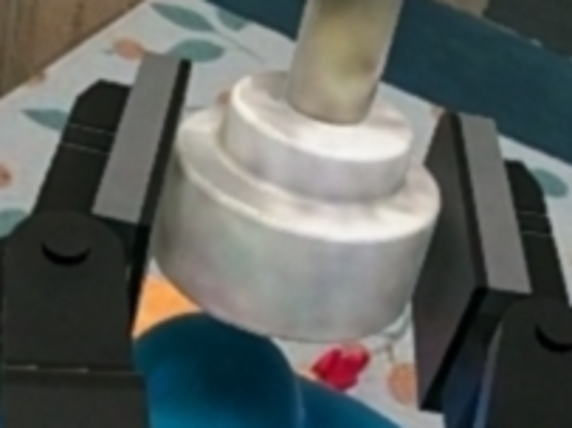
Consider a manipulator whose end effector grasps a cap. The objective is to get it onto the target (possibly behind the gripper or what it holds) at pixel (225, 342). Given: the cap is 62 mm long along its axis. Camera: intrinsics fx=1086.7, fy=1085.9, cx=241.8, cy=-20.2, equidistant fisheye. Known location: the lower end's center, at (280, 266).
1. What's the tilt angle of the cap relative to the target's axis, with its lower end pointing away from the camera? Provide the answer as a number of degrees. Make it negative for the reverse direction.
-8.8
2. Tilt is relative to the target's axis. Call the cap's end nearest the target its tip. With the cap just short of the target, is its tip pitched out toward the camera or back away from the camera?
Out toward the camera
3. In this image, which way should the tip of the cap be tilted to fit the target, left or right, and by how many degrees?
Left, 2.8 degrees
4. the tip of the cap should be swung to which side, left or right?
left
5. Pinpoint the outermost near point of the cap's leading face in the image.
(255, 337)
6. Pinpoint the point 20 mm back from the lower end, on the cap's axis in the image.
(317, 136)
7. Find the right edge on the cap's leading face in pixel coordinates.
(408, 302)
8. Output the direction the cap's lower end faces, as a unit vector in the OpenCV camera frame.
[-0.22, 0.93, 0.29]
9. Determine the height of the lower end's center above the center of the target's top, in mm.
17.0 mm
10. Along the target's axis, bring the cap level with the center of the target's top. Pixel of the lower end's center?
(249, 349)
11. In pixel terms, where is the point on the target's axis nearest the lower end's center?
(254, 258)
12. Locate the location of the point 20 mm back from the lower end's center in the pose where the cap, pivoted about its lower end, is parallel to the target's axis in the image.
(321, 150)
